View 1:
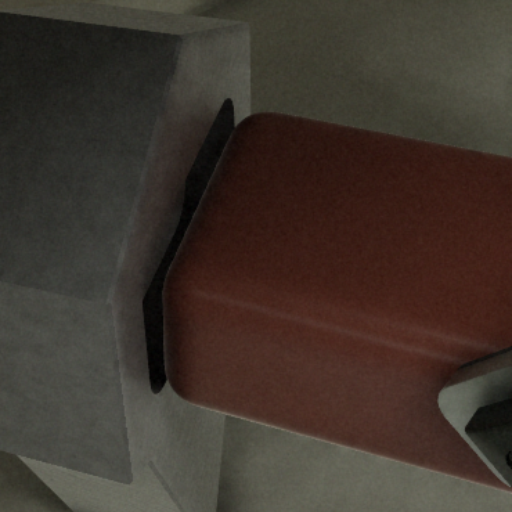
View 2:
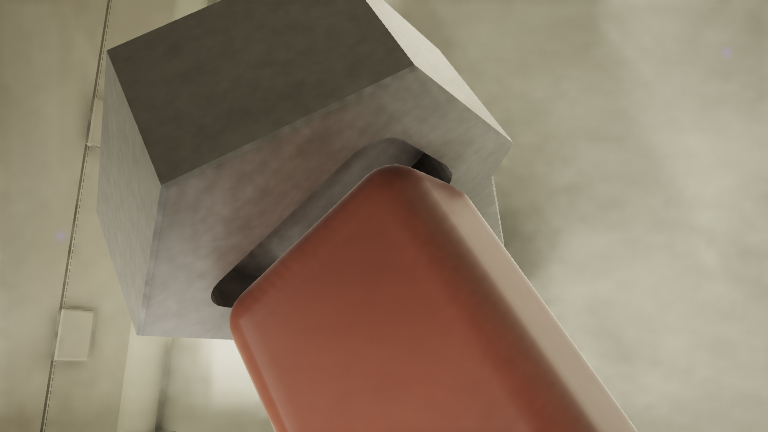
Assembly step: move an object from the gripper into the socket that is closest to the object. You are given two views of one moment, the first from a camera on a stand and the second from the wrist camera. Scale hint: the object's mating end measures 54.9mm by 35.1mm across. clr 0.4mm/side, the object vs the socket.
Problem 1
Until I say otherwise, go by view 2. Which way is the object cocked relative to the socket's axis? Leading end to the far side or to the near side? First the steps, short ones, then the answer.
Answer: If it were straight, the object would be seen about 61° from end-on
It's seen about 64° from end-on
Its rear end leans 64 - 61 = 3° to the far side, so its leading end points to the near side
Final answer: near side

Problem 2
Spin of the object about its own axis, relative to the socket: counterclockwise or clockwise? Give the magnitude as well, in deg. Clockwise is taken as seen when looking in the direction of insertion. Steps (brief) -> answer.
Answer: Across its leading end, its midline runs from (268, 304) to (414, 170)
Matched to the socket, that would run from (266, 304) to (415, 170)
So it's rolled about 1° counterclockwise
Final answer: counterclockwise, 1°

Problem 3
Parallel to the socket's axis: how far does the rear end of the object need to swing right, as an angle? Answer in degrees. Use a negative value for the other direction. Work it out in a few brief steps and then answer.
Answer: Leading end at (337, 241)
30 mm back along its center line: (404, 356)
If it were straight, that would be at (400, 356)
The difference has a component of 3.1 px right
At about 4.98 px/mm, that's 3.1 / 4.98 = 0.6 mm
Its rear end leans asin(0.6 / 30) = 1° that way, so its leading end points left
Final answer: -1

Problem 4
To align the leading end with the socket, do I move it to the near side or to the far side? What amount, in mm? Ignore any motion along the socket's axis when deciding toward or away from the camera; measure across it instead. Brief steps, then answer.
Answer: View 2: leading end at (337, 241), socket at (335, 236)
View 1: leading end at (198, 245), socket at (194, 241)
Let g be the gap along the axis, d the offset away from view 2's camera, and s the offset to the right in view 2
s ≈ -0.1 mm
In view 2 it looks 1.0 mm out along the axis: 0.88 g + 0.48 d = 1.0
In view 1 it looks 0.6 mm across the axis (down is positive): 0.95 d - 0.33 s = 0.6
Solving: g = 0.8 mm, d = 0.6 mm
Final answer: near side, 0.6 mm
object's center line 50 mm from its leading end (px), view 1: (467, 307)
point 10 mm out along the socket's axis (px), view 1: (245, 251)
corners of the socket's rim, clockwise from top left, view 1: (233, 81), (236, 216), (152, 412), (139, 273)
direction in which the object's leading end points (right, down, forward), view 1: [-0.93, -0.20, 0.32]
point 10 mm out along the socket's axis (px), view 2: (355, 272)
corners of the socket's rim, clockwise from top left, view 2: (195, 304), (380, 127), (463, 175), (302, 315)
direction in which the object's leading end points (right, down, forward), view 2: [-0.49, -0.76, 0.43]
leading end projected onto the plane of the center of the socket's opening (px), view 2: (335, 238)
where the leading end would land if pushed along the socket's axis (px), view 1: (194, 244)
